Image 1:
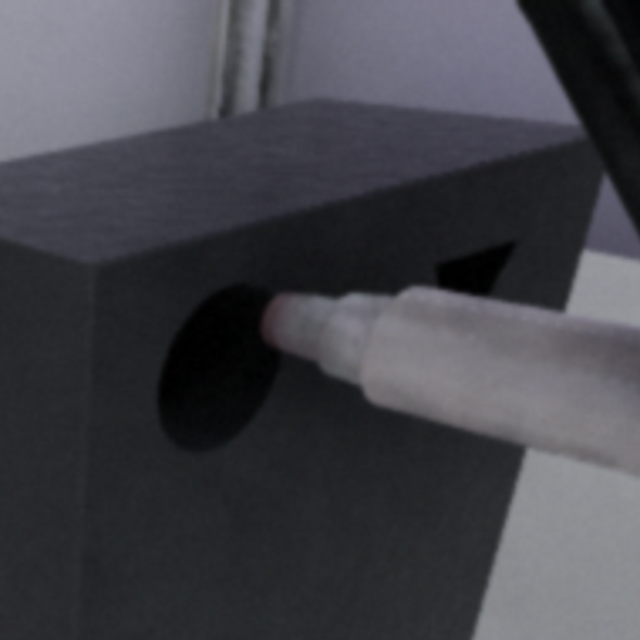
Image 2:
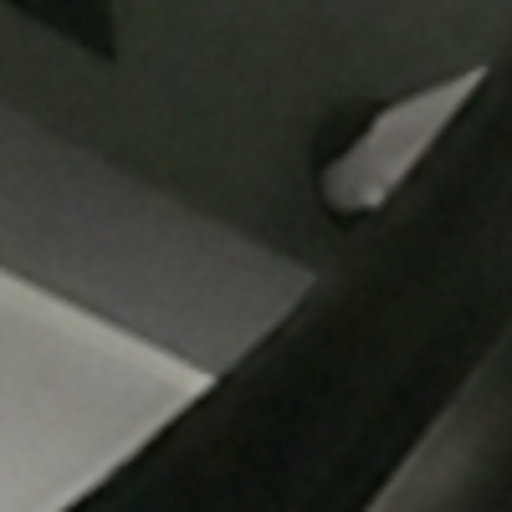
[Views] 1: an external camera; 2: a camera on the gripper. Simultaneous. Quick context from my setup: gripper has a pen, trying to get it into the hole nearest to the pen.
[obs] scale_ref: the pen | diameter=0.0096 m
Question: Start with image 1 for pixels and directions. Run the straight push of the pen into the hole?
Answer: Not yet. Swing the pen's rear end 3° down in the image and 2° towards the camera, pivoting on its leading end. Shift the pen 5.6 mm down in the image. Then slide it straight in.
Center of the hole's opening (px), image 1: x=221, y=371
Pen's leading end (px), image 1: x=269, y=317
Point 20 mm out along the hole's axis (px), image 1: x=416, y=439
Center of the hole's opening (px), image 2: x=373, y=171
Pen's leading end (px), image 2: x=336, y=189
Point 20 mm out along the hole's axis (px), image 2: x=509, y=121
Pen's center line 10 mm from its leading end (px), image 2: x=395, y=165
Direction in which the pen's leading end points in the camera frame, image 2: [-0.55, 0.29, 0.78]
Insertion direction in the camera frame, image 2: [-0.60, 0.29, 0.74]
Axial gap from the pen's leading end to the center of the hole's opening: 1.0 mm
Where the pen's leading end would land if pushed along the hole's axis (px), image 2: x=330, y=191
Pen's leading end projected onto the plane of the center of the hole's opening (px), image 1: x=260, y=314
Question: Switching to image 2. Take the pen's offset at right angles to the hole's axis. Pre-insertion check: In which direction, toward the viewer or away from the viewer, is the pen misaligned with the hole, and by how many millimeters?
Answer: Toward the viewer, 5.9 mm
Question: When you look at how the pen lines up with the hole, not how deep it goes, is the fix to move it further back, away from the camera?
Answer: Yes
